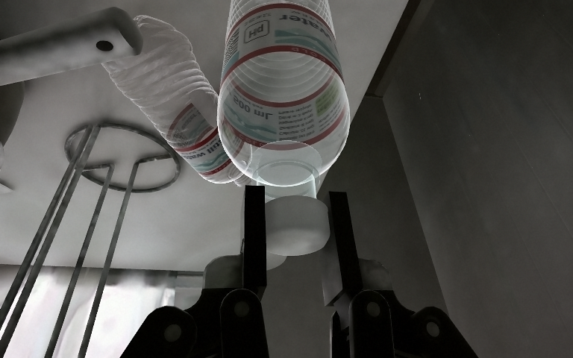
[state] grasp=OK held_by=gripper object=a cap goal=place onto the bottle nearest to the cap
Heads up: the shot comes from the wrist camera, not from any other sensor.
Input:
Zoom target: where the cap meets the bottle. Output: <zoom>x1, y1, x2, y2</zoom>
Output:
<zoom>200, 120, 370, 290</zoom>
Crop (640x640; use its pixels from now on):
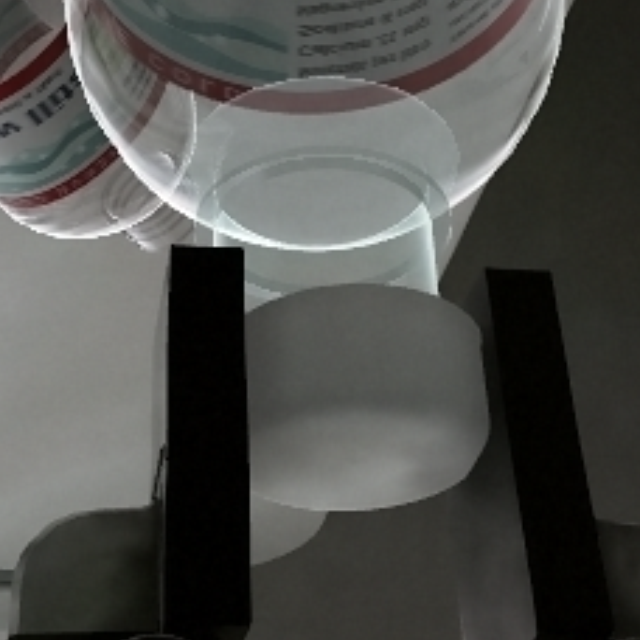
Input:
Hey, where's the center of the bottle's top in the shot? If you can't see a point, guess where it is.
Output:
(323, 237)
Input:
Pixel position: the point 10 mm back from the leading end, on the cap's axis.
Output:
(355, 446)
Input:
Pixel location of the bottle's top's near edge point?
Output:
(318, 155)
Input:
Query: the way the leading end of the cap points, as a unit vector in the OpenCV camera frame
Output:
[-0.05, -0.80, 0.59]
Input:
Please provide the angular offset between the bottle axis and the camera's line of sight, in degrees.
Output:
54
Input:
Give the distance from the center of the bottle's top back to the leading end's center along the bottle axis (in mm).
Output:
15
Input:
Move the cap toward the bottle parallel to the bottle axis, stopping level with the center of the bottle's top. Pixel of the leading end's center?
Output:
(342, 238)
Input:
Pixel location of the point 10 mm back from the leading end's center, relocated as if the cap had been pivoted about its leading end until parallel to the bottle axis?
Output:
(354, 446)
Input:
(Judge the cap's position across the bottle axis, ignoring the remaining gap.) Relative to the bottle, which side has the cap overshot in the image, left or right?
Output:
Right
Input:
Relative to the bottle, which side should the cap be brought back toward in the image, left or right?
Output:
Left
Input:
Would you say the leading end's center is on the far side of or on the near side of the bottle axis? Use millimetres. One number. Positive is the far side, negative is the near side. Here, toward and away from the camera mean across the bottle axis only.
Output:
0
